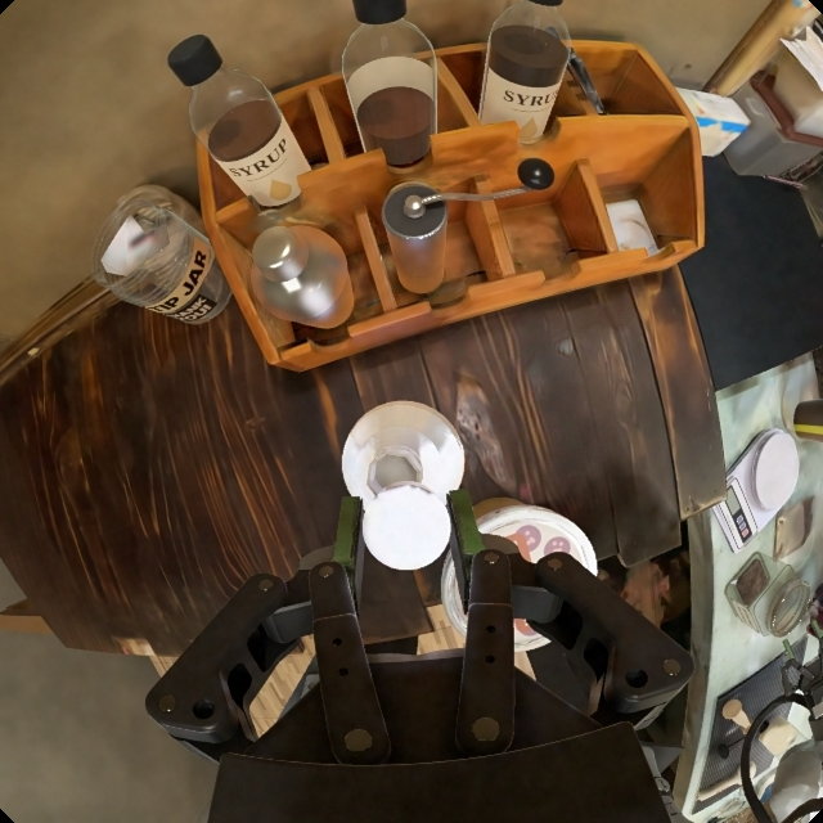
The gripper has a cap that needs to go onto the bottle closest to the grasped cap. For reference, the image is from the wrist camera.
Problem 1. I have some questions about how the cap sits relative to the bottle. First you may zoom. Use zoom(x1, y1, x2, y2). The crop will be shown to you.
zoom(310, 420, 460, 570)
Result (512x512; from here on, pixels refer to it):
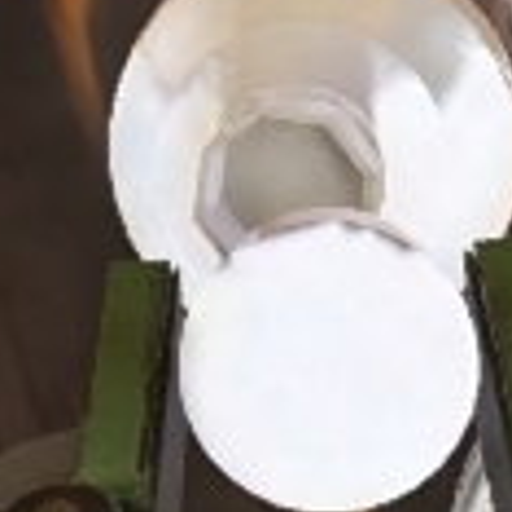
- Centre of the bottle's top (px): (282, 198)
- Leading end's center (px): (329, 340)
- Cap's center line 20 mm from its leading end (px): (328, 372)
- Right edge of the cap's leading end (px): (463, 340)
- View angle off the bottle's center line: 11°
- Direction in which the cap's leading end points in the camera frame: [0.00, 0.10, 0.99]
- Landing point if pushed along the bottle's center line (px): (344, 282)
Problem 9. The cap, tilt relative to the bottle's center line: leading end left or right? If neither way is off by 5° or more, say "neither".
neither
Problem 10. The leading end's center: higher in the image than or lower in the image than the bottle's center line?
Lower
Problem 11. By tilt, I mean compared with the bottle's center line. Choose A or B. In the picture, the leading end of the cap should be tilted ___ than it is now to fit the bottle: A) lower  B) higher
B
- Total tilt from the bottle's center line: 7°
